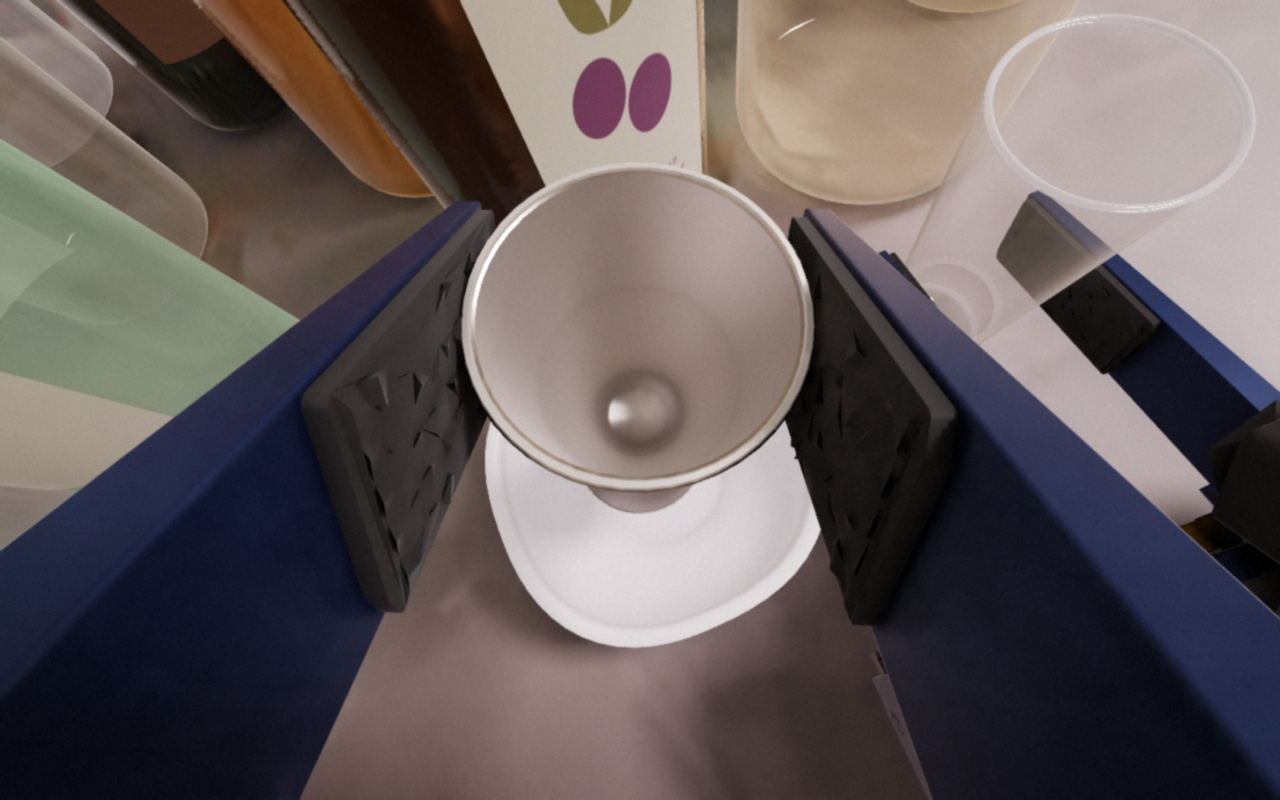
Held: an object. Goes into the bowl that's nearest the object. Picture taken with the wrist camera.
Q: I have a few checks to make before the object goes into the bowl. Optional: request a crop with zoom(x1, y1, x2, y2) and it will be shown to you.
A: zoom(290, 20, 990, 720)
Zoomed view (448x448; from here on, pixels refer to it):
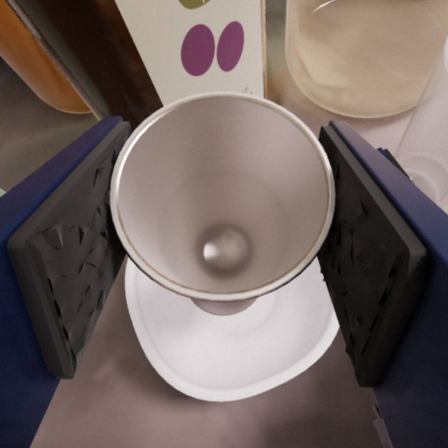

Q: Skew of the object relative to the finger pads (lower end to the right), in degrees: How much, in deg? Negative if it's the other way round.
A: -0.7

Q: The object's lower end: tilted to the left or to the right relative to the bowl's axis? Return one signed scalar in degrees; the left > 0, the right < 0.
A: 8.2

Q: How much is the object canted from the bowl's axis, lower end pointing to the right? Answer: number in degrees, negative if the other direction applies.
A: -8.2

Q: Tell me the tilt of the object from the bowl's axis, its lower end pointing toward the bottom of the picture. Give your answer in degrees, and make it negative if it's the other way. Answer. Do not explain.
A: -1.4

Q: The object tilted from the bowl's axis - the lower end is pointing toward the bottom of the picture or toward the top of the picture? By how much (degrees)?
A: up, 1.4 deg
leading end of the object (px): [223, 274]
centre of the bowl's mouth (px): [228, 282]
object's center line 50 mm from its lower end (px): [225, 244]
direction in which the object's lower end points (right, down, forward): [-0.01, 0.26, 0.97]
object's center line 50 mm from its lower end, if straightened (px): [200, 240]
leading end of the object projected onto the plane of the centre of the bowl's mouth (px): [229, 282]
